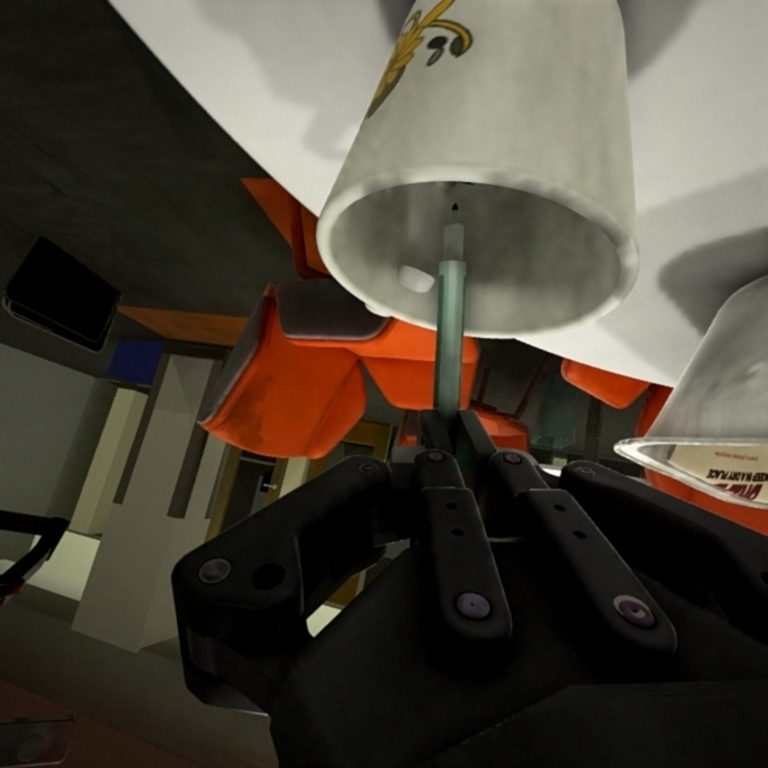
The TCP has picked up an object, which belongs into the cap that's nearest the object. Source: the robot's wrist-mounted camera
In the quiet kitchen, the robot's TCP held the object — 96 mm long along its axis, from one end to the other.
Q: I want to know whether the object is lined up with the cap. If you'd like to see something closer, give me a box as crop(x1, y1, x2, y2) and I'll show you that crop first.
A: crop(380, 130, 520, 270)
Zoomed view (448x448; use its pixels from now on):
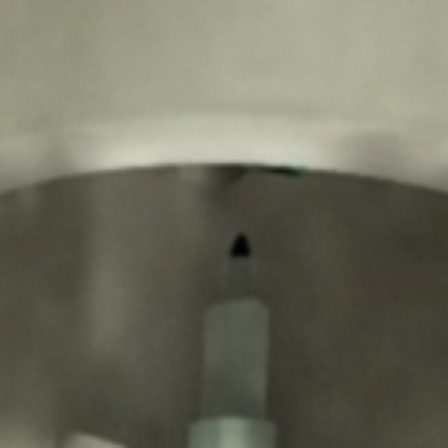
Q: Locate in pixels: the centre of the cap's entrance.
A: (261, 164)
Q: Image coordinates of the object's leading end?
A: (241, 233)
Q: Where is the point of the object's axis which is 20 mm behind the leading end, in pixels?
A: (233, 413)
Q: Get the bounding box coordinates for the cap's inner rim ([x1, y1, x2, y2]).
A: [229, 155, 293, 173]
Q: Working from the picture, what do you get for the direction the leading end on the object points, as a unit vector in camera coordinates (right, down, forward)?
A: [0.03, -1.00, -0.07]
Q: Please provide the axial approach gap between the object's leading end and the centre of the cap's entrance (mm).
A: 7 mm
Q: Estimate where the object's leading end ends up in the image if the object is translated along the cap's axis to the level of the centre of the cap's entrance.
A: (259, 167)
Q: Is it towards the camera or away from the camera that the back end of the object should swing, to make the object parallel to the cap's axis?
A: away
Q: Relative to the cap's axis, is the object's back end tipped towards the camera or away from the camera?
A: towards
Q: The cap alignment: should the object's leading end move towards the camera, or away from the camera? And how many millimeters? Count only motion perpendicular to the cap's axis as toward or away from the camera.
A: Unclear from this view: somewhere between 6 mm towards and 6 mm away. A closer look or another angle would help.
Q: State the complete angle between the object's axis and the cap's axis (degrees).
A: 18.9°
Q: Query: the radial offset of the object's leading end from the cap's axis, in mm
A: 3 mm
